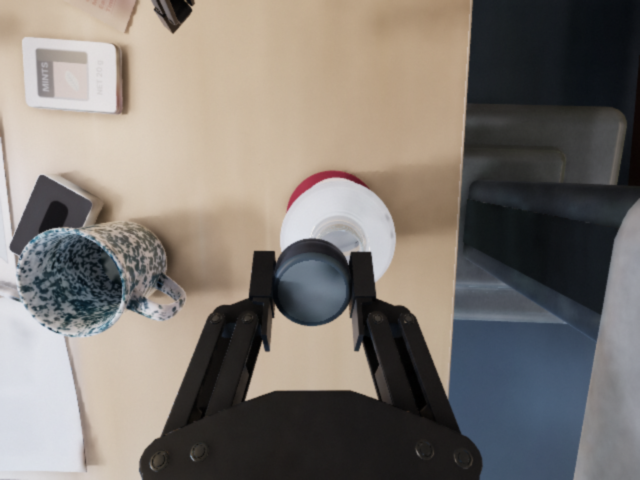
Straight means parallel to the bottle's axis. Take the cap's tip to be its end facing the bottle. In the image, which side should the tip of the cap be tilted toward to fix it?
Right
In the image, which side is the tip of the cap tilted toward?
Left
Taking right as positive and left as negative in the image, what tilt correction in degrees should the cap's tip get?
3.1°
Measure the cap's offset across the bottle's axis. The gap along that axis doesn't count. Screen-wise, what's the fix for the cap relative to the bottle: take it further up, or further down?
Take it further up on the screen.
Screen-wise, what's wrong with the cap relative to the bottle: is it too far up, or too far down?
It's too far down on the screen.
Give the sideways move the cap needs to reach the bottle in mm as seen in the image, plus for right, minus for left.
+11 mm
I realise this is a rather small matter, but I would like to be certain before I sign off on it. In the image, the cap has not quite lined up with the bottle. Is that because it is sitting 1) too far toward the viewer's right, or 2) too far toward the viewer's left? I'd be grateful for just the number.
2
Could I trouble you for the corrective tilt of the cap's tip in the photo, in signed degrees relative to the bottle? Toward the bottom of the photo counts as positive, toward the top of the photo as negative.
+8.2°
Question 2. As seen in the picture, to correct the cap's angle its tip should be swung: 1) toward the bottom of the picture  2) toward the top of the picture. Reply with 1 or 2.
1
